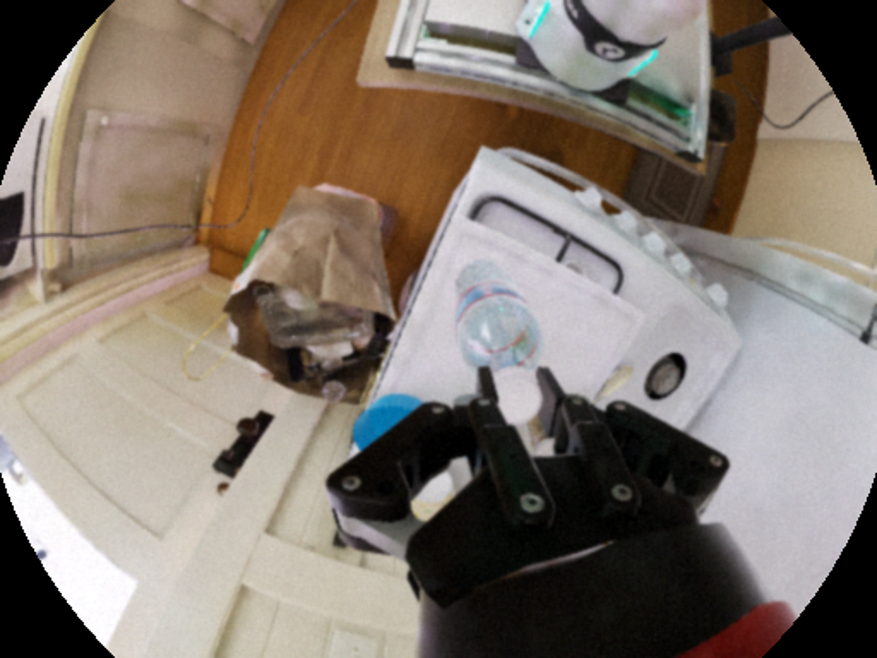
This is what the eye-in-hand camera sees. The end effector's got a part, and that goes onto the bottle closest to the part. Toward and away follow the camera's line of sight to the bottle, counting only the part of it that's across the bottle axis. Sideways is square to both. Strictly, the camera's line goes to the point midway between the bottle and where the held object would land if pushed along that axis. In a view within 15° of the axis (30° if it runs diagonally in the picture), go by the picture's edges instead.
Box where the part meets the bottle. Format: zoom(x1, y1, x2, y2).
zoom(400, 290, 580, 470)
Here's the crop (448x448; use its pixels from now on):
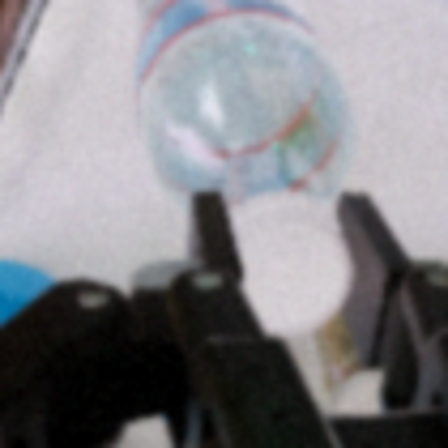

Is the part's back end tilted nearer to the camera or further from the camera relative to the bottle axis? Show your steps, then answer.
If it were straight, the part would be seen about 36° from end-on
It's seen about 30° from end-on
Its back end leans 36 - 30 = 6° nearer to the camera, so its leading end points further from the camera
Answer: Nearer

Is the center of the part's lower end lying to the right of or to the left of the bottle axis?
Left

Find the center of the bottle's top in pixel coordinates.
(279, 223)

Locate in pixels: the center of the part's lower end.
(277, 249)

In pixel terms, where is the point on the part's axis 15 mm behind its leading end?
(289, 285)

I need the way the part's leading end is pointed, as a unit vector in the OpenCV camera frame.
[0.06, -0.31, 0.95]

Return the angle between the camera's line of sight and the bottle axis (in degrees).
34°

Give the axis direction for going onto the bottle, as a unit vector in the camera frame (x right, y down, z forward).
[0.03, -0.40, 0.92]

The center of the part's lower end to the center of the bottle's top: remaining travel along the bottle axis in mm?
13.5 mm

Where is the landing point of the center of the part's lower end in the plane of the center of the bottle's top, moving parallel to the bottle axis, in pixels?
(268, 216)
